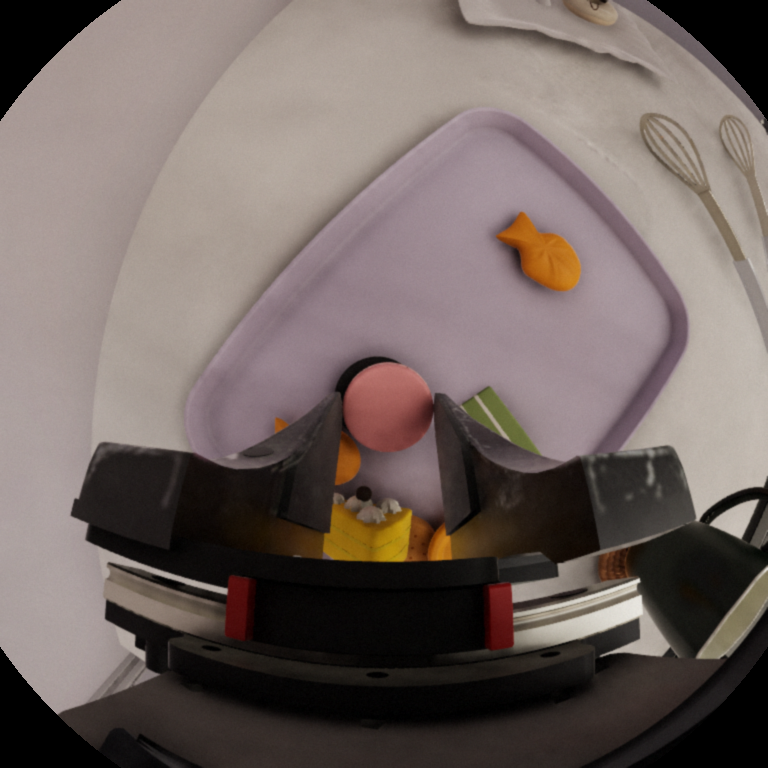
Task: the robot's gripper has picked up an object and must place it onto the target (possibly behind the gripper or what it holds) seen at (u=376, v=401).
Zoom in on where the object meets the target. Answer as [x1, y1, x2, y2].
[290, 330, 510, 550]
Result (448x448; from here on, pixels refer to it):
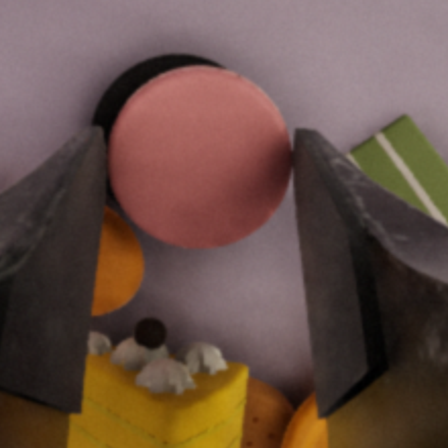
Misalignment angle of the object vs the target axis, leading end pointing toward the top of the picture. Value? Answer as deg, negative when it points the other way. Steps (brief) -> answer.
Leading end at (200, 152)
10 mm back along its center line: (199, 163)
If it were straight, that would be at (198, 159)
The difference has a component of 4.6 px toward the bottom of the picture
At about 4.18 px/mm, that's 4.6 / 4.18 = 1.1 mm
Its rear end leans asin(1.1 / 10) = 6° that way, so its leading end points toward the top of the picture
=> 6
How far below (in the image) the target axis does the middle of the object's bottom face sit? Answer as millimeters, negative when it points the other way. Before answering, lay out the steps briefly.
Leading end at (200, 152), target at (176, 144)
Gap along the axis ≈ 5.2 mm
Pushed straight on, it lands at (200, 149)
Its miss has a component of 4.5 px toward the bottom of the picture
Scale that way ≈ 3.82 px/mm
Offset = 4.5 / 3.82 = 1.2 mm
=> 1.2
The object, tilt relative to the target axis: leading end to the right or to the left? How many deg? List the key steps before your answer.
Leading end at (200, 152)
10 mm back along its center line: (199, 163)
If it were straight, that would be at (198, 159)
The difference has a component of 0.4 px to the right
At about 4.24 px/mm, that's 0.4 / 4.24 = 0.1 mm
Its rear end leans asin(0.1 / 10) = 1° that way, so its leading end points to the left
=> left, 1°
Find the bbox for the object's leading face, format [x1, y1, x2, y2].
[113, 65, 287, 233]
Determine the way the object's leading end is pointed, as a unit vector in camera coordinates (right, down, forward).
[0.03, -0.20, 0.98]
